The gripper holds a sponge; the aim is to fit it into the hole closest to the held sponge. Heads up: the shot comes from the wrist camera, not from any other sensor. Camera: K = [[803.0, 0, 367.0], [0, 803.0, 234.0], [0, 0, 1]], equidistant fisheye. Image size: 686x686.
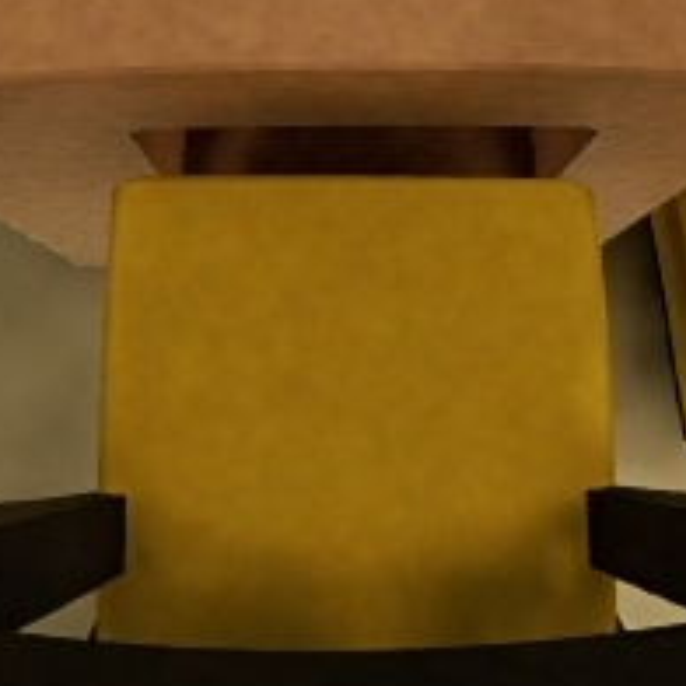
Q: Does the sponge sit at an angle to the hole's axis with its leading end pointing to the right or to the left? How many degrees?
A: 0°
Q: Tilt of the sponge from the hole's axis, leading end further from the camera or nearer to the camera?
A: Further
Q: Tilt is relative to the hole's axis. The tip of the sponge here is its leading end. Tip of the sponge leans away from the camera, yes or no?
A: Yes
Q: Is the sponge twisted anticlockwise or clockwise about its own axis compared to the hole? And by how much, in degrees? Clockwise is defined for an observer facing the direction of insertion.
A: 0°
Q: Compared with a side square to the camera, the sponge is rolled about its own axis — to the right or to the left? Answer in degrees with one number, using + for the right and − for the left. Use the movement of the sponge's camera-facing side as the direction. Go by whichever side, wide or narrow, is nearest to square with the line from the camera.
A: +1
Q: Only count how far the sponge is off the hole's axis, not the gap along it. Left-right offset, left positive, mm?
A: 1.7 mm
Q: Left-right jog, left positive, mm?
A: -1.7 mm
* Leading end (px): (352, 216)
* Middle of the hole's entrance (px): (362, 170)
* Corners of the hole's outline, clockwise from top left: (125, 129), (604, 127), (534, 202), (182, 205)
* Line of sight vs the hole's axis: 73°
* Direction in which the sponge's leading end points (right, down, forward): [-0.01, -0.96, 0.29]
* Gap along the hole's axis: 7.8 mm
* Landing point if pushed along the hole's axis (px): (351, 167)
